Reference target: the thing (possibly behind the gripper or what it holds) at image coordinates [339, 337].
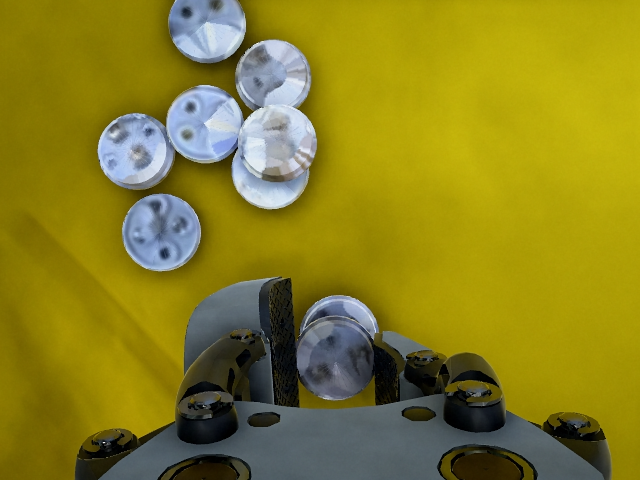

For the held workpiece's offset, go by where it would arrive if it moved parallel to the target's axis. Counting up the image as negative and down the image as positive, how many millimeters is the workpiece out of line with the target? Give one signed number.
+5 mm
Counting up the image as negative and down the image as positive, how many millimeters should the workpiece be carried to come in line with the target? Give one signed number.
-5 mm
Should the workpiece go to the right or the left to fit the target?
It should go to the right.
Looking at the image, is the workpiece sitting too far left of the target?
Yes
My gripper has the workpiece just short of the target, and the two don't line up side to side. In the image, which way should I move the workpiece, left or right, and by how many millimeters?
Right, 1 mm
